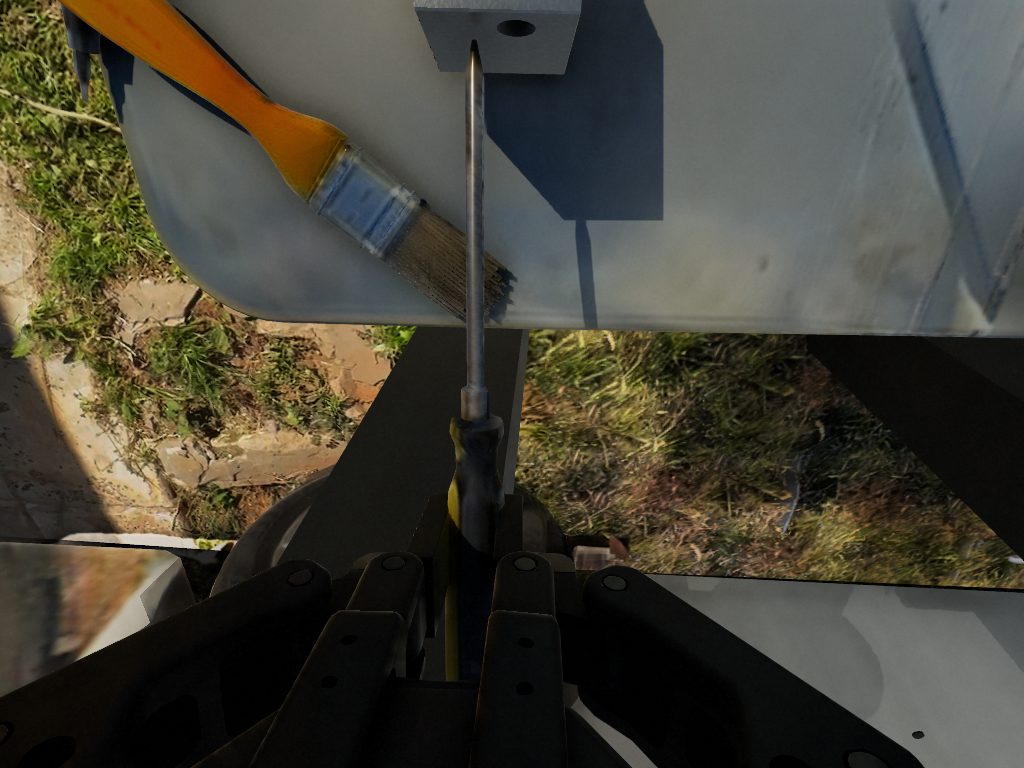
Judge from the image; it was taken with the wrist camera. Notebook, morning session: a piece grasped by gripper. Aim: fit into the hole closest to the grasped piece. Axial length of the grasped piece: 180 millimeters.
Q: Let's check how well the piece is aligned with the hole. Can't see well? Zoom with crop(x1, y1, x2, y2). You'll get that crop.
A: crop(360, 0, 560, 200)
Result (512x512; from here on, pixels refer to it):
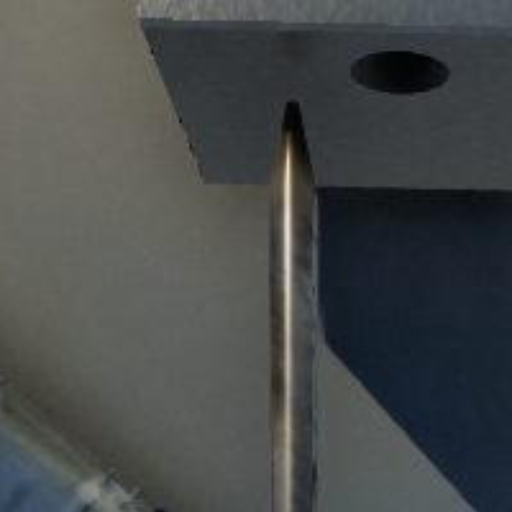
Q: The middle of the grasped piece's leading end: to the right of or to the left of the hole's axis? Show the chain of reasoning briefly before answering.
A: Leading end at (292, 103), hole at (399, 73)
Gap along the axis ≈ 2.1 mm
Pushed straight in, it lands at (292, 78)
Its miss has a component of 106.8 px left
Scale that way ≈ 10.9 px/mm
Offset = 106.8 / 10.9 = 9.8 mm
Answer: left
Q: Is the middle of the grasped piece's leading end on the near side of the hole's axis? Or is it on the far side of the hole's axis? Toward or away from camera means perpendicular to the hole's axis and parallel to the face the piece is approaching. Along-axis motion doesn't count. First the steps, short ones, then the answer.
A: Leading end at (292, 103), hole at (399, 73)
Gap along the axis ≈ 2.1 mm
Pushed straight in, it lands at (292, 78)
Its miss has a component of 9.5 px to the far side
Scale that way ≈ 4.51 px/mm
Offset = 9.5 / 4.51 = 2.1 mm
Answer: far side
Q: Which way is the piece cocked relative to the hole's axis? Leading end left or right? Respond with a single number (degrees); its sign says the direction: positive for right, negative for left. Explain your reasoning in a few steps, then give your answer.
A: Leading end at (292, 103)
20 mm back along its center line: (292, 335)
If it were straight, that would be at (291, 336)
The difference has a component of 0.8 px right
At about 10.44 px/mm, that's 0.8 / 10.44 = 0.1 mm
Its tail end leans asin(0.1 / 20) = 0° that way
Answer: 0
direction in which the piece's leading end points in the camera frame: [0.02, -0.98, -0.21]
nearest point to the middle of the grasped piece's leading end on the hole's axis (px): (399, 98)
